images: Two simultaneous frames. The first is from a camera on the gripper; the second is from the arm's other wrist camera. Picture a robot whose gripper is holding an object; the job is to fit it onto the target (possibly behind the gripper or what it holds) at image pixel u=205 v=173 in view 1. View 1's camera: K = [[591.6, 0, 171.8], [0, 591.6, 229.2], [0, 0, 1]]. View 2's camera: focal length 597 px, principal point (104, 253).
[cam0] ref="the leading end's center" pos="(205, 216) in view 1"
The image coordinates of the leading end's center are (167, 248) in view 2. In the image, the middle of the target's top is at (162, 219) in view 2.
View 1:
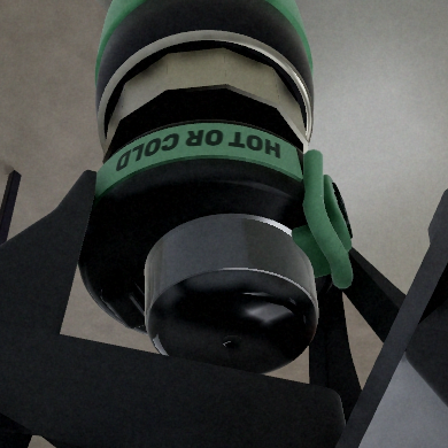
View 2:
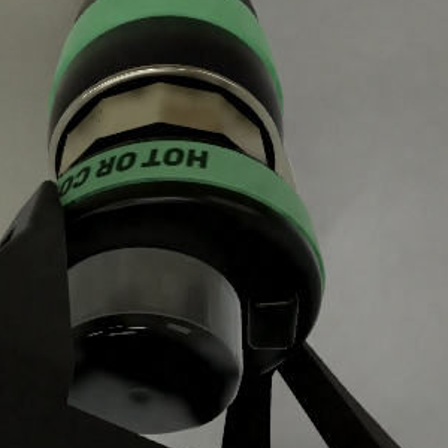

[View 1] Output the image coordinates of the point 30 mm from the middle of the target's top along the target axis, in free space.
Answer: (208, 241)
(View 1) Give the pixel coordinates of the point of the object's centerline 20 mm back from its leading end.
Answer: (207, 265)
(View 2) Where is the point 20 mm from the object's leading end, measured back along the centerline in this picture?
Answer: (167, 303)
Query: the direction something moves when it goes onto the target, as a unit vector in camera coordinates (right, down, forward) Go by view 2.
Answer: [0.08, -0.69, 0.72]
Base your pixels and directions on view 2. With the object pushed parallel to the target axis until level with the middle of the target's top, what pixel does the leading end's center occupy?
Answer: (167, 210)
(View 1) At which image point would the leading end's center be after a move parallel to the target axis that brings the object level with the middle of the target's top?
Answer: (204, 182)
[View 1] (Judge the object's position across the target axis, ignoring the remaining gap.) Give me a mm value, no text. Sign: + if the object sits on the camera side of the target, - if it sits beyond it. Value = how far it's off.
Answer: -3.8
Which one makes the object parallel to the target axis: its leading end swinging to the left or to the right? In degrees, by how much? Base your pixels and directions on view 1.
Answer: 0.2° right
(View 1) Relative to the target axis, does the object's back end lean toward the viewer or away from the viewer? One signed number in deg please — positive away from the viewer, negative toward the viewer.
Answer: -0.4
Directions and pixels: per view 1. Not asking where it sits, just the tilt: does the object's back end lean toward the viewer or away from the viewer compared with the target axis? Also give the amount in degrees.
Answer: 0.4° toward
